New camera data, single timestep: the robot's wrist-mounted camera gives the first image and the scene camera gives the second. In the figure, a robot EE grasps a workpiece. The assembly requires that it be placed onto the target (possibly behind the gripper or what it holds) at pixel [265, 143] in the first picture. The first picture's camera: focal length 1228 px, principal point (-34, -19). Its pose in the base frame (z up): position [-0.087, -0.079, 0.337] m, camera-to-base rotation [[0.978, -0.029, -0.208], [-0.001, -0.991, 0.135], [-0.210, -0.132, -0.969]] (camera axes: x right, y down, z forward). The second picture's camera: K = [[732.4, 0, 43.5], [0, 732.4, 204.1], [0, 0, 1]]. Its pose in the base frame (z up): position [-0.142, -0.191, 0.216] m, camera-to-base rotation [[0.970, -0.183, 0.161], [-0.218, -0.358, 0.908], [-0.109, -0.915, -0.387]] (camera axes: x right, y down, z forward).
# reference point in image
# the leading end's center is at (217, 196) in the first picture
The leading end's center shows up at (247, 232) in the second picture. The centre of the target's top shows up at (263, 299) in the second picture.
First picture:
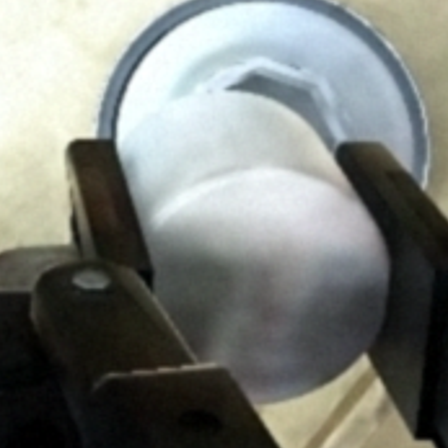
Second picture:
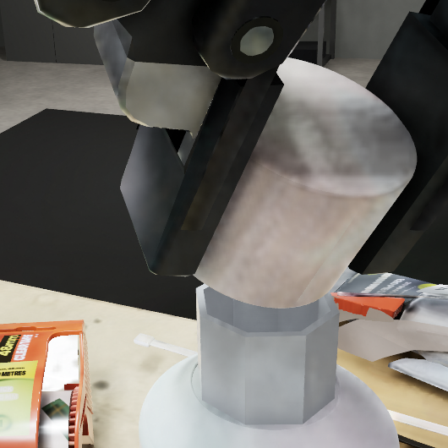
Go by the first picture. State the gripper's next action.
Swing the workpiece's back end 11 degrees to the left and 25 degrees toward the top of the picture, pivoting on its leading end. Move the workpiece 7.2 mm to the right and 7.4 mm toward the top of the picture. Then push it straight on.
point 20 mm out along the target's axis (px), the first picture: (269, 143)
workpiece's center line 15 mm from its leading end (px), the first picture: (240, 250)
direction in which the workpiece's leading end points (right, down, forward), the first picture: [0.00, -0.29, 0.96]
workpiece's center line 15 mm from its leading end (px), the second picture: (282, 168)
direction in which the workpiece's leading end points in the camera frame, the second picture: [-0.18, 0.70, 0.69]
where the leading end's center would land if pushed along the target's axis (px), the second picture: (247, 327)
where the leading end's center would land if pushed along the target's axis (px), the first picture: (218, 191)
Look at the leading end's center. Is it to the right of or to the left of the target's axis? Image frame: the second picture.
left
